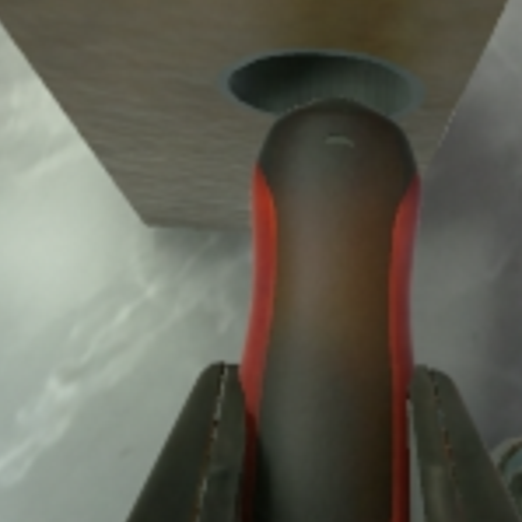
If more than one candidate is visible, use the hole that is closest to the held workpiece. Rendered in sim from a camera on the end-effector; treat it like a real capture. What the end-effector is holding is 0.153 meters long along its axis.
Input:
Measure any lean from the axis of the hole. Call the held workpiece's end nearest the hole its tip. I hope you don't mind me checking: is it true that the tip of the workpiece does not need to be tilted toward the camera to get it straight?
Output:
Yes

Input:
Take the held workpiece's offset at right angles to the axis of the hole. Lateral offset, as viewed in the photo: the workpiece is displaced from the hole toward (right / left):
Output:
Right

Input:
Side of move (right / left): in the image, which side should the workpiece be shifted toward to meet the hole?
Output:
Left

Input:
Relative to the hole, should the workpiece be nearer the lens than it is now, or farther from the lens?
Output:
Nearer

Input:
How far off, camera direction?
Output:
2 mm too far from the camera.
